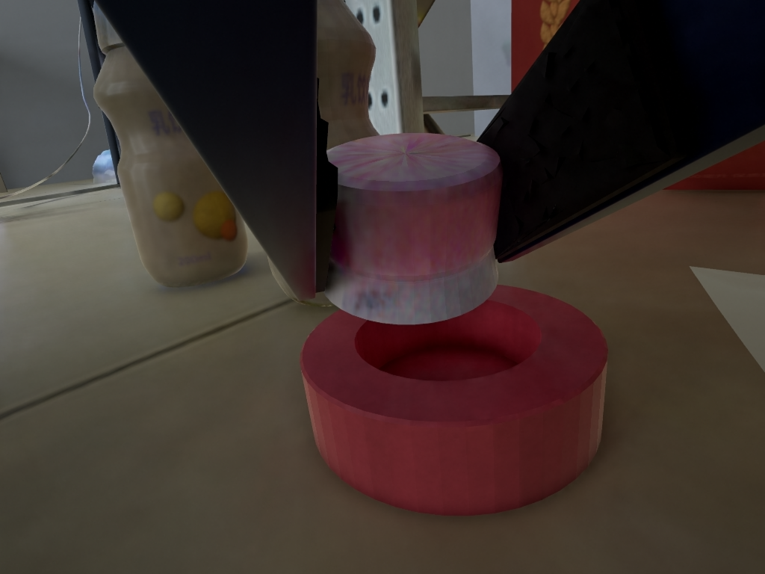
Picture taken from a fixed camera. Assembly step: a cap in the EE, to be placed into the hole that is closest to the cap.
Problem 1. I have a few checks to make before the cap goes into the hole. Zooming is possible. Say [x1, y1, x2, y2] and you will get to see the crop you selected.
[160, 70, 550, 460]
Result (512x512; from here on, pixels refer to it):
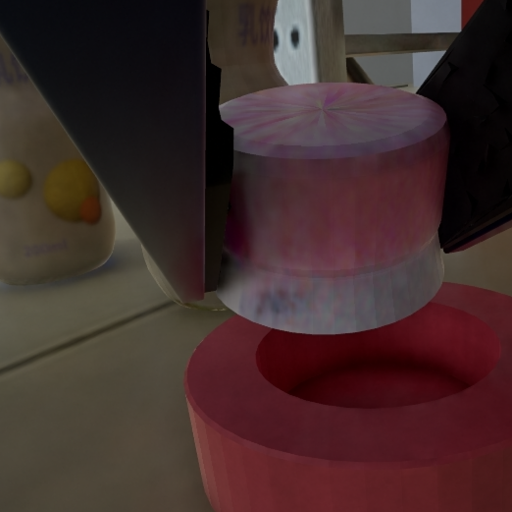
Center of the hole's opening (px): [373, 342]
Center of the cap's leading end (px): [325, 261]
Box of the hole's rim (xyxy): [255, 298, 500, 408]
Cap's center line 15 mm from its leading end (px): [323, 177]
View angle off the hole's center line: 64°
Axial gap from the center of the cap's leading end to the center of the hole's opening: 15.4 mm
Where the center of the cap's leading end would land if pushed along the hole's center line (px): [332, 344]
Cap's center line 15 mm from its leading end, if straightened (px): [316, 171]

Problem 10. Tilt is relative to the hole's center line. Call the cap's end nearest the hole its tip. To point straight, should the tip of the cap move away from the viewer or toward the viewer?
toward

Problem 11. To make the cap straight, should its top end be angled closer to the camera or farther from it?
It should be angled farther from the camera.

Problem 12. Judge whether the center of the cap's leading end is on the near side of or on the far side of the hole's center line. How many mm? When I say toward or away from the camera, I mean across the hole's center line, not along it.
0.4 mm to the far side

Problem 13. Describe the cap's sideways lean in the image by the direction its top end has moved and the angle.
Right, 4°

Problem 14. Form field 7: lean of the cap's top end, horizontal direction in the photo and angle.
Right, 4°
